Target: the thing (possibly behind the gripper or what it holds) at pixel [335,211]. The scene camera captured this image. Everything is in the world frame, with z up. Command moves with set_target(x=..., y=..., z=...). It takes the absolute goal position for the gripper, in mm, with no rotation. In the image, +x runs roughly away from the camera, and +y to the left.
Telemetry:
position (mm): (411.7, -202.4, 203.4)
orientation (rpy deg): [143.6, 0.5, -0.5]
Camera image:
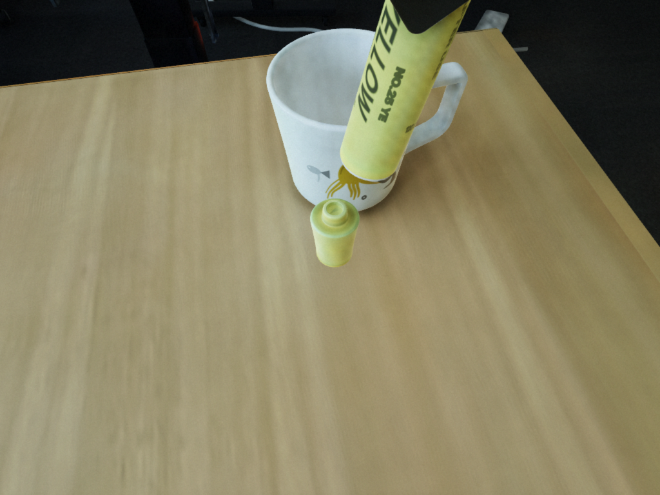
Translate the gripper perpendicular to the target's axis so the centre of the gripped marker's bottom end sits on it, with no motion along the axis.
set_target(x=414.5, y=-192.7, z=203.4)
